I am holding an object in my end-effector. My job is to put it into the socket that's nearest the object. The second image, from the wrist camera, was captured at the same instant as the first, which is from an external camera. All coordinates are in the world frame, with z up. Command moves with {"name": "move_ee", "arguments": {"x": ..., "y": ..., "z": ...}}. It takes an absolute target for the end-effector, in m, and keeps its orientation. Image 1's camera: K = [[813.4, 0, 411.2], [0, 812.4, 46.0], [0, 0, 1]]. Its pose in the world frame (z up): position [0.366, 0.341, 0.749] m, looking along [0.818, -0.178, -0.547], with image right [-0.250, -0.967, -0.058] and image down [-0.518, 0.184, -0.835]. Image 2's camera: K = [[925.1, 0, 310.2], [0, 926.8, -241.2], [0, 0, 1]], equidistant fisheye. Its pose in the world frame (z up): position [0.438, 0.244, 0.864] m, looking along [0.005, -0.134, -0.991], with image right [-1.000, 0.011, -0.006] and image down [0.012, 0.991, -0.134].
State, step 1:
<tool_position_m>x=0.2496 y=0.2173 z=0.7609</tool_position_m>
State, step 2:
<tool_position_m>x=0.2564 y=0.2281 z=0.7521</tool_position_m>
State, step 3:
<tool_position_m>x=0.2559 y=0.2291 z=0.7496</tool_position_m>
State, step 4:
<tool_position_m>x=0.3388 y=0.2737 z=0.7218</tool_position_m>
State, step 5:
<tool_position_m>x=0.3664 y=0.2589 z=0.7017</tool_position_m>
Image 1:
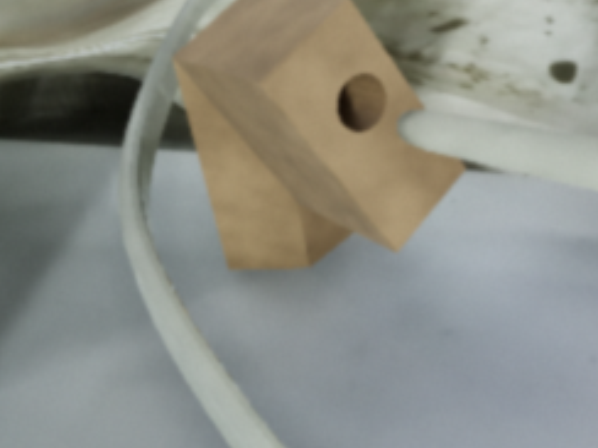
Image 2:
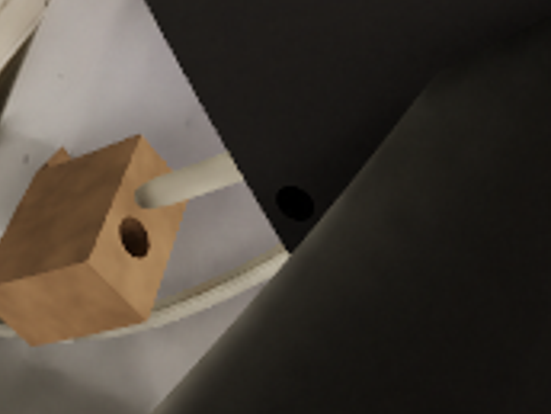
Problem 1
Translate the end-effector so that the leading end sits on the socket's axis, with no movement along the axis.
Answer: {"name": "move_ee", "arguments": {"x": 0.3655, "y": 0.2657, "z": 0.7088}}

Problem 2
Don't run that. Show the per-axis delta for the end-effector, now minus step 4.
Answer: x=0.0276 y=-0.0148 z=-0.0201

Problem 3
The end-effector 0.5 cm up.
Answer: {"name": "move_ee", "arguments": {"x": 0.3664, "y": 0.2589, "z": 0.7067}}
